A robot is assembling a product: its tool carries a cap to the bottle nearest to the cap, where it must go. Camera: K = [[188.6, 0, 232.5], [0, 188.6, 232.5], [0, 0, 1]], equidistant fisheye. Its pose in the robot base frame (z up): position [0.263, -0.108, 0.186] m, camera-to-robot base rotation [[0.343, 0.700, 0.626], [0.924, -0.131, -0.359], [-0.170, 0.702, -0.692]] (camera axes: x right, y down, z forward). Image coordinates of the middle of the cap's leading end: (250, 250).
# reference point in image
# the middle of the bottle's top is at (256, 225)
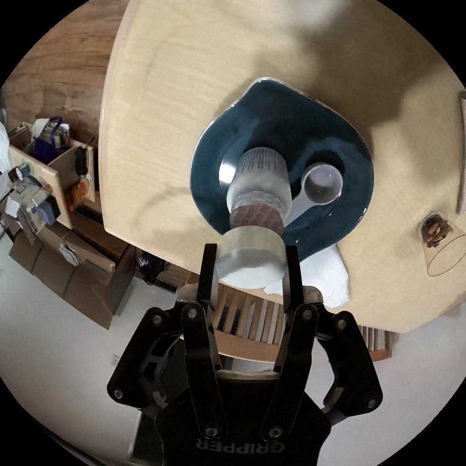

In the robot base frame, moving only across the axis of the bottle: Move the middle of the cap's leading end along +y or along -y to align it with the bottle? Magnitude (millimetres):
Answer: +y, 5.0 mm
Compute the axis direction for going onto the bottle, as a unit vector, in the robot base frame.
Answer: [0.00, 0.00, -1.00]
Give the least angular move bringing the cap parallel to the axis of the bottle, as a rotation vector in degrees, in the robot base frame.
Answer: [5, -1, 0]
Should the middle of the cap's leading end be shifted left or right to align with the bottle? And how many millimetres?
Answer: Right, 1.8 mm
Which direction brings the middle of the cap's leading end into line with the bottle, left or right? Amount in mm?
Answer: Right, 1.8 mm
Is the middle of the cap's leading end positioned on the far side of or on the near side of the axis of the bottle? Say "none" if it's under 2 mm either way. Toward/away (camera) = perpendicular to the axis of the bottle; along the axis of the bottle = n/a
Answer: Far side
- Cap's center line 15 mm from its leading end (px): (250, 269)
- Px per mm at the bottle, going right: 1.5
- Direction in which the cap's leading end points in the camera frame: [0.07, -0.70, 0.71]
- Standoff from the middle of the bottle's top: 13.8 mm
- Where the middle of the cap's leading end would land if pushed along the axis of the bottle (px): (253, 235)
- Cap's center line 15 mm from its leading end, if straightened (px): (248, 269)
